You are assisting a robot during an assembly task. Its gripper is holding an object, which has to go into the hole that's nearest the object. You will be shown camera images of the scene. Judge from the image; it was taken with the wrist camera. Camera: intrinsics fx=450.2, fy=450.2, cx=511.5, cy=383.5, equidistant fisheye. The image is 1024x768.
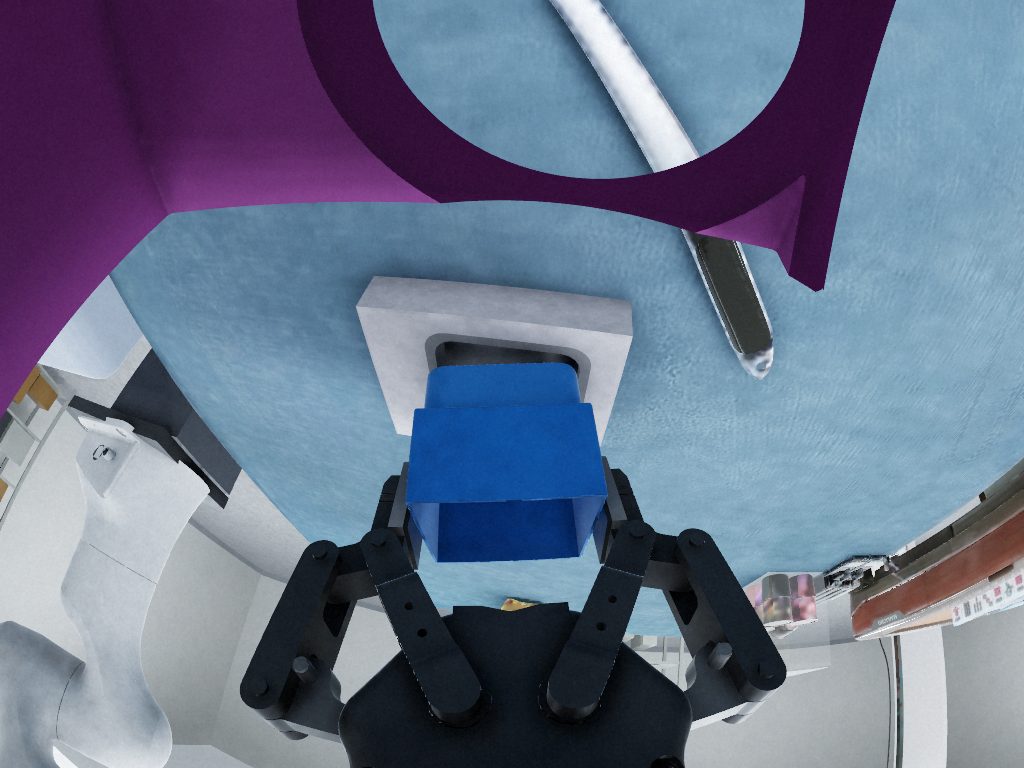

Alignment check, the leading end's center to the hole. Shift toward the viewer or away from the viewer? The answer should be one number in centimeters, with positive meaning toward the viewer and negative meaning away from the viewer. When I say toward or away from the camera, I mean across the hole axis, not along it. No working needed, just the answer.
-0.28

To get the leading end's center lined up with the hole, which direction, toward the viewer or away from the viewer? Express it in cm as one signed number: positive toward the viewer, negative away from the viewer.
-0.28

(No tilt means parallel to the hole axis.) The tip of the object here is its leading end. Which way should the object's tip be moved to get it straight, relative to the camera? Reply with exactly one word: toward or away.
toward

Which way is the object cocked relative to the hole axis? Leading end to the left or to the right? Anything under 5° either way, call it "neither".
Left

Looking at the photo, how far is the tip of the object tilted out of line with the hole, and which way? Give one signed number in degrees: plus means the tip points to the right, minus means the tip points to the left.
-11°

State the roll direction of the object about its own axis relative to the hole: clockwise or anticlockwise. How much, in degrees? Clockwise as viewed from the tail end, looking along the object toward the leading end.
0°

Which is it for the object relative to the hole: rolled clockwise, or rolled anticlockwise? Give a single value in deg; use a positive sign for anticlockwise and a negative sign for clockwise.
0

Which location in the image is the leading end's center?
(502, 409)

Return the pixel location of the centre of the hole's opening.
(506, 395)

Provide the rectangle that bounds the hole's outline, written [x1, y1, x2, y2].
[432, 339, 582, 440]

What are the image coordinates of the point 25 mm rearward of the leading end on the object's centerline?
(504, 460)

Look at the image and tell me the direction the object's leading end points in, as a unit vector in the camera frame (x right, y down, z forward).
[-0.04, -0.76, 0.64]

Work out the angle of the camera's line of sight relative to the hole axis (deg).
52

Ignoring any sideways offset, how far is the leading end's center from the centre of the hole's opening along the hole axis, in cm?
1.05 cm

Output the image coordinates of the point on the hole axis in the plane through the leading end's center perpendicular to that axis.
(502, 413)

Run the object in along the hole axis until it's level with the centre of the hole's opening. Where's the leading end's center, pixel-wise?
(506, 391)
